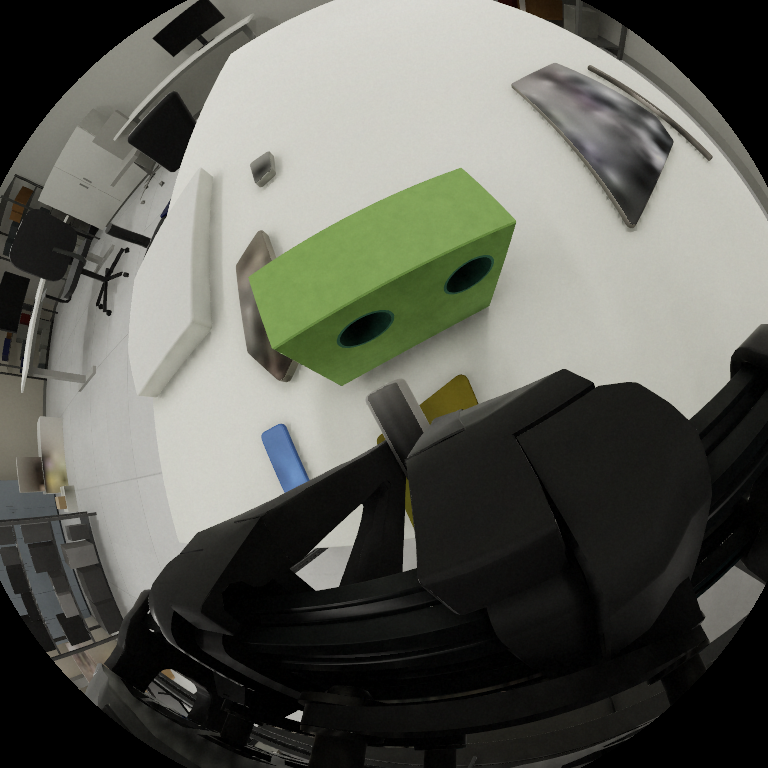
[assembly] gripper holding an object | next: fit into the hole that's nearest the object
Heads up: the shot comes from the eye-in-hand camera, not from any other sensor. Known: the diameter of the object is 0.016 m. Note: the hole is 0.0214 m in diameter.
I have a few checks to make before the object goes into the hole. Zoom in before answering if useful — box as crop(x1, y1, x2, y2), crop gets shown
crop(260, 290, 470, 500)
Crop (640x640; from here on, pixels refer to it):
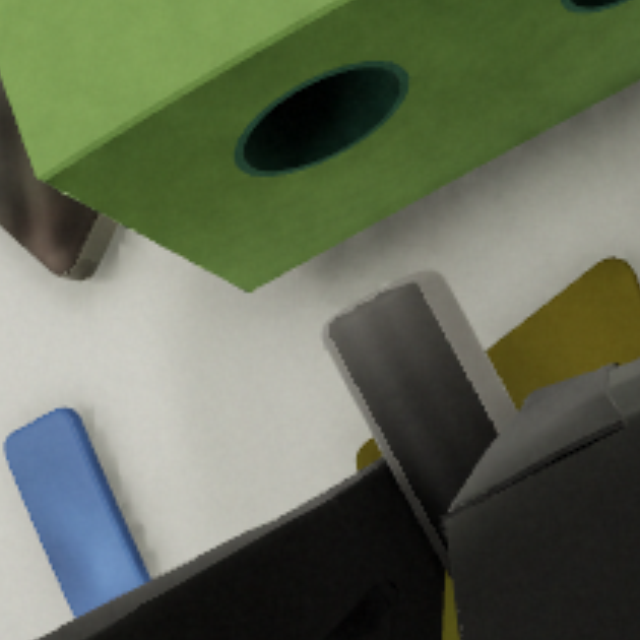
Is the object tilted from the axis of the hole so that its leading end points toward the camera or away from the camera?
Toward
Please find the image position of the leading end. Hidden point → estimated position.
(375, 295)
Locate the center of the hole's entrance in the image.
(323, 121)
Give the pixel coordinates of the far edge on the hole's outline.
(337, 151)
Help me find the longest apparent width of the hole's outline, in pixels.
174
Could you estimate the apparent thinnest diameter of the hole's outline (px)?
72
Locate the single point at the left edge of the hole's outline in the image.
(246, 162)
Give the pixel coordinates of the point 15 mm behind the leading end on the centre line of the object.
(437, 409)
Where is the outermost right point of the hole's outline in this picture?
(400, 82)
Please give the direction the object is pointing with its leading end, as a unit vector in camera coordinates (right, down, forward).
[-0.47, -0.88, 0.09]
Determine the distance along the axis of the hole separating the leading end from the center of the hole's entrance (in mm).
22.5
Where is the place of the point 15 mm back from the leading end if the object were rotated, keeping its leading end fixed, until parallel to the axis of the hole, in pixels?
(435, 410)
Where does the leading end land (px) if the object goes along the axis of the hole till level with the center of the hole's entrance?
(294, 138)
